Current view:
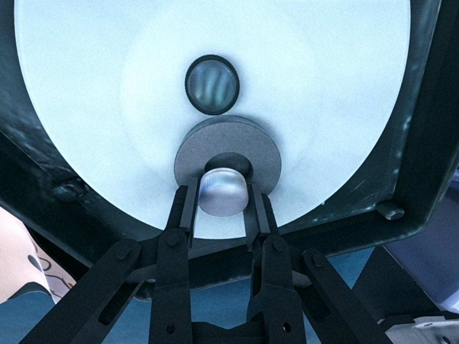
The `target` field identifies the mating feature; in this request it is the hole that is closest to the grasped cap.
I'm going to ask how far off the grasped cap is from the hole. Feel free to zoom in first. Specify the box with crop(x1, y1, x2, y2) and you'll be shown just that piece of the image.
crop(160, 100, 280, 220)
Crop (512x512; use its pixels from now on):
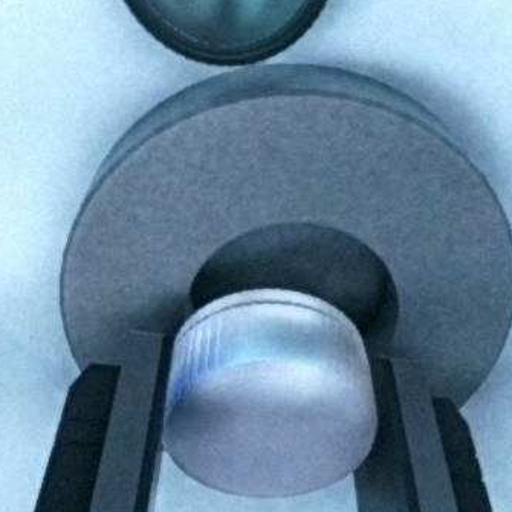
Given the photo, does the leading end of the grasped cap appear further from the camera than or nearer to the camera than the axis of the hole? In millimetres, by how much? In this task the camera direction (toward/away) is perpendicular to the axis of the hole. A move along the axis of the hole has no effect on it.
6.1 mm further
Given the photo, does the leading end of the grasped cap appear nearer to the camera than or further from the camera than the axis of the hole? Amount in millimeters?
6.1 mm further
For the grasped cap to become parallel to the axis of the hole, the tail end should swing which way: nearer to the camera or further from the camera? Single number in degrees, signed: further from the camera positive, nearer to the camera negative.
-9.7
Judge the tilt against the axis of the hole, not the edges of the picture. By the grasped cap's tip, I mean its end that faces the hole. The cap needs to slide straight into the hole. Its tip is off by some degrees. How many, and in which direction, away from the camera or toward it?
9.7 degrees, toward the camera.
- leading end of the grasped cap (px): [269, 360]
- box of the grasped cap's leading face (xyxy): [172, 287, 365, 420]
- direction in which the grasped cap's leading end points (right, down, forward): [-0.03, -0.67, 0.74]
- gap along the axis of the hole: 3.0 mm
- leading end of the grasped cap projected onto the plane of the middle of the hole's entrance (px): [268, 349]
